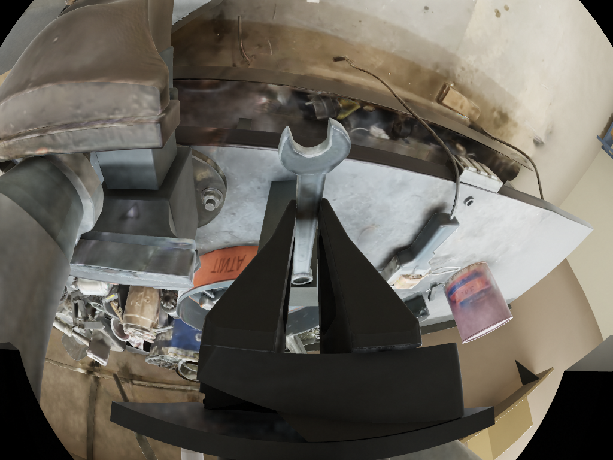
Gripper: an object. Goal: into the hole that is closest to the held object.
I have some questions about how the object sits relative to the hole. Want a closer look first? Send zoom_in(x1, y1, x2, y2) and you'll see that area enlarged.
zoom_in(240, 210, 340, 310)
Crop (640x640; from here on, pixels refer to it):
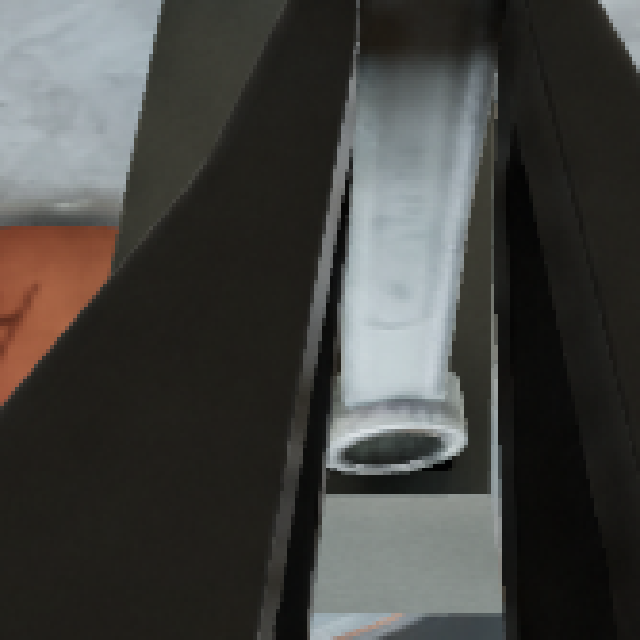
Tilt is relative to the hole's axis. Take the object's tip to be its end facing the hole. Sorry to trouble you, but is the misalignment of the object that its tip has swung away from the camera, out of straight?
Yes
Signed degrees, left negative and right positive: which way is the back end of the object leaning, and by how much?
+6°
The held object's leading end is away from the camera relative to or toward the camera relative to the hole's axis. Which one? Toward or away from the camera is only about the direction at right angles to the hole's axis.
Toward
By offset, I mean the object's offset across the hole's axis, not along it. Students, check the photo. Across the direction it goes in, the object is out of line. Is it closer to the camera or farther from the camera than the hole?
Closer
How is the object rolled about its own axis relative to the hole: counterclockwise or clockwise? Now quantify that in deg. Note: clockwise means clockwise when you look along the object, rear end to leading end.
9° counterclockwise
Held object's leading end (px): (386, 443)
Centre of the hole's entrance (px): (377, 437)
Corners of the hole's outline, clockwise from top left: (305, 404), (454, 403), (452, 471), (299, 472)
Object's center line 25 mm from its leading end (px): (394, 377)
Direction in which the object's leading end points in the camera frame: [-0.06, 0.50, 0.86]
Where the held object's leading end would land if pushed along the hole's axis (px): (390, 457)
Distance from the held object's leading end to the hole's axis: 3.7 mm
